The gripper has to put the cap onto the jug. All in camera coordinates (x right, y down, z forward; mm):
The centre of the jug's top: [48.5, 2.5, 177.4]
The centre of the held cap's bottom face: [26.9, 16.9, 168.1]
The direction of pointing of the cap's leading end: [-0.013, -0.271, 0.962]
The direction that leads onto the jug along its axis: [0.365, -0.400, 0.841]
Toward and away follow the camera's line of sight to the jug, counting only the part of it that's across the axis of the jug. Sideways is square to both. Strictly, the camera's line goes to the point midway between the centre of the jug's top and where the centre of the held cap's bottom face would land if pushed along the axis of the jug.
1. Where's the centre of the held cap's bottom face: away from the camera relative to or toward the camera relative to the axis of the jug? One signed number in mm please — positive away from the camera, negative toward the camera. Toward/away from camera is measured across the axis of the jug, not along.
12.2
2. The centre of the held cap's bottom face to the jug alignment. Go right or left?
Right
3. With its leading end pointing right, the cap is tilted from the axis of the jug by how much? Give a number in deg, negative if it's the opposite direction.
-19
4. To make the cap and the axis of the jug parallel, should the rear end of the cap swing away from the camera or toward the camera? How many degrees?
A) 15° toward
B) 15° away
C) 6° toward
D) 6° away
B
